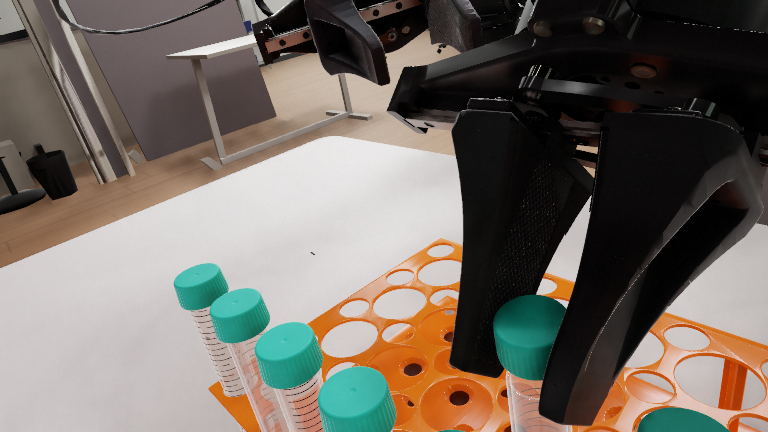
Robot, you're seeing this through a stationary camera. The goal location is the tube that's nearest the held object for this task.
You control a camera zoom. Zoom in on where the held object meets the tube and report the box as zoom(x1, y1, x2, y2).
zoom(490, 270, 640, 420)
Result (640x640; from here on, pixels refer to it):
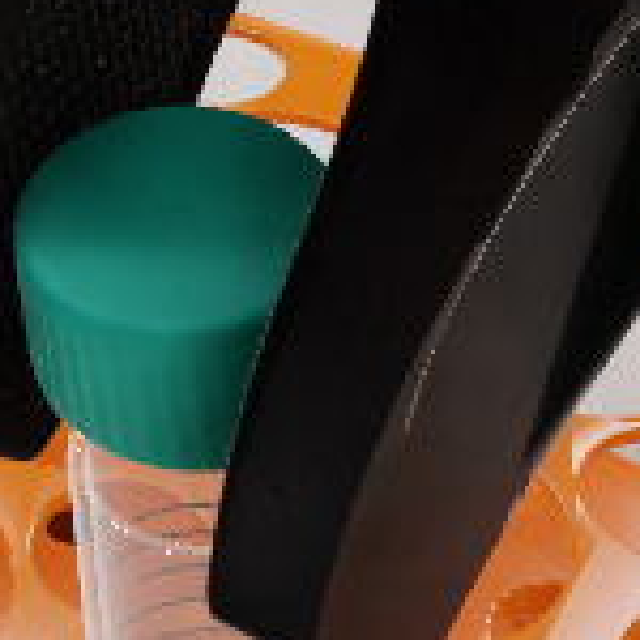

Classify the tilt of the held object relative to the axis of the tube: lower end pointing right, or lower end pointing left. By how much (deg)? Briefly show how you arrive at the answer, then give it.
Lower end at (199, 336)
10 mm back along its center line: (176, 227)
If it were straight, that would be at (191, 211)
The difference has a component of 15.7 px left
At about 16.8 px/mm, that's 15.7 / 16.8 = 0.9 mm
Its back end leans asin(0.9 / 10) = 5° that way, so its lower end points right
Final answer: Right, 5 degrees

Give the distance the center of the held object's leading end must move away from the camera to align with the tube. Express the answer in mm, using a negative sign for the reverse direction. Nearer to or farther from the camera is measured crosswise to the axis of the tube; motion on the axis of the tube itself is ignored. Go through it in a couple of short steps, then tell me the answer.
Lower end at (199, 336), tube at (202, 458)
Gap along the axis ≈ 3.9 mm
Pushed straight on, it lands at (202, 382)
Its miss has a component of 75.5 px away from the camera
Scale that way ≈ 11.3 px/mm
Offset = 75.5 / 11.3 = 6.7 mm
Final answer: -6.7

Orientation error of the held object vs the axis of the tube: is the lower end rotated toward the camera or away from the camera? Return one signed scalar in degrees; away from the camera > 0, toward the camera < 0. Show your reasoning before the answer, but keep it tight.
If it were straight, the held object would be seen about 49° from end-on
It's seen about 41° from end-on
Its back end leans 49 - 41 = 8° toward the camera, so its lower end points away from the camera
Final answer: 8

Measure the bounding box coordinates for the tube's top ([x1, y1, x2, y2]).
[67, 366, 342, 559]

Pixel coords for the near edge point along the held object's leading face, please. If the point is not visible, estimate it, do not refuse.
(210, 475)

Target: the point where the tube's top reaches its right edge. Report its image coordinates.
(344, 461)

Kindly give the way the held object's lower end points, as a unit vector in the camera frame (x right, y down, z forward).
[0.29, 0.81, 0.51]

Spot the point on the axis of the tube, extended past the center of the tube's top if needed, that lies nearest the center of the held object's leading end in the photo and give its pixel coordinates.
(199, 410)
